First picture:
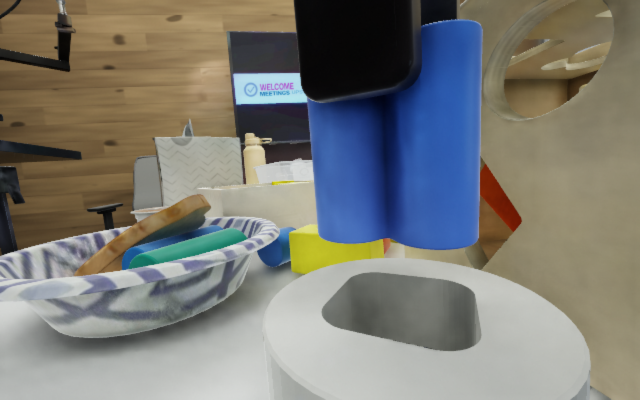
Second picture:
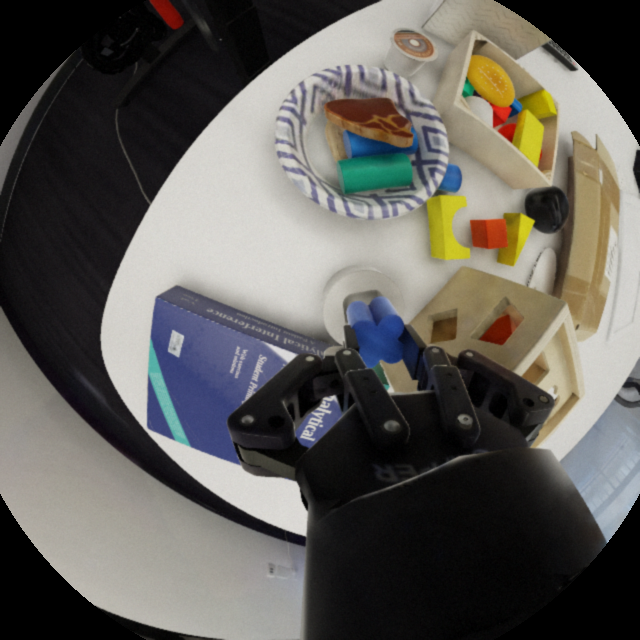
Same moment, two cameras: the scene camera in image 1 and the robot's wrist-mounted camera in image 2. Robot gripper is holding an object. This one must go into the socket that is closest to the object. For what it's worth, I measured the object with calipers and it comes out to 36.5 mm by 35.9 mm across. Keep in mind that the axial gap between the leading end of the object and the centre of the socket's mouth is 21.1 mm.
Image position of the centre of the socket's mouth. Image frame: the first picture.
(399, 300)

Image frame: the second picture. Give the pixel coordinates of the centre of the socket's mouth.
(364, 312)

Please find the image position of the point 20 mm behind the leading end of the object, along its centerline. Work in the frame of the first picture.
(393, 148)

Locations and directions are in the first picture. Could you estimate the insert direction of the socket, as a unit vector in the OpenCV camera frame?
[0.07, 0.99, 0.10]

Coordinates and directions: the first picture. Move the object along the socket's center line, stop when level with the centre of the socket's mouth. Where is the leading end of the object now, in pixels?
(399, 299)

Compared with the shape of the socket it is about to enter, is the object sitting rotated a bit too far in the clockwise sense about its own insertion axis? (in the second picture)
No

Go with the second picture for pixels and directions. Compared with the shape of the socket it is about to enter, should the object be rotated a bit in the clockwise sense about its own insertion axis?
Yes

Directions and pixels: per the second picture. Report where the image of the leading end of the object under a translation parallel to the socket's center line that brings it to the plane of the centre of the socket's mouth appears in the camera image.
(365, 311)

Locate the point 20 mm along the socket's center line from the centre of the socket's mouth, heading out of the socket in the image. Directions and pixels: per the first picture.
(396, 228)

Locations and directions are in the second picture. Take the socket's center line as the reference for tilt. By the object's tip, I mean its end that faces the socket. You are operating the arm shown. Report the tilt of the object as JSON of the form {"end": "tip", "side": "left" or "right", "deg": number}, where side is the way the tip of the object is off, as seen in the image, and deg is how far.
{"end": "tip", "side": "right", "deg": 4}

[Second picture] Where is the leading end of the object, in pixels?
(370, 320)

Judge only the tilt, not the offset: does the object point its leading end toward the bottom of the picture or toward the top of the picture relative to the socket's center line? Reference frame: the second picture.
Up

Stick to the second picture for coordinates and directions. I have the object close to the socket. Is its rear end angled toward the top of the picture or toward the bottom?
Bottom

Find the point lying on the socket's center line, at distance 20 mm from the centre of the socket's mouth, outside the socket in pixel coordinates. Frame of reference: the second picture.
(369, 319)

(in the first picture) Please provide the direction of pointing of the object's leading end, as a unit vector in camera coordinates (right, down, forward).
[0.08, 0.98, 0.18]

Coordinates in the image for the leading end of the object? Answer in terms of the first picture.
(396, 223)

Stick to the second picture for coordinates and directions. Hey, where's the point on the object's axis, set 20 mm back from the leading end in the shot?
(374, 330)

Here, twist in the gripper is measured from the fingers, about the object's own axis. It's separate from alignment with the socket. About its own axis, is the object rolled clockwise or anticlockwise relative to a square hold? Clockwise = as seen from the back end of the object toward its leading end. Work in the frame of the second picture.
Anticlockwise
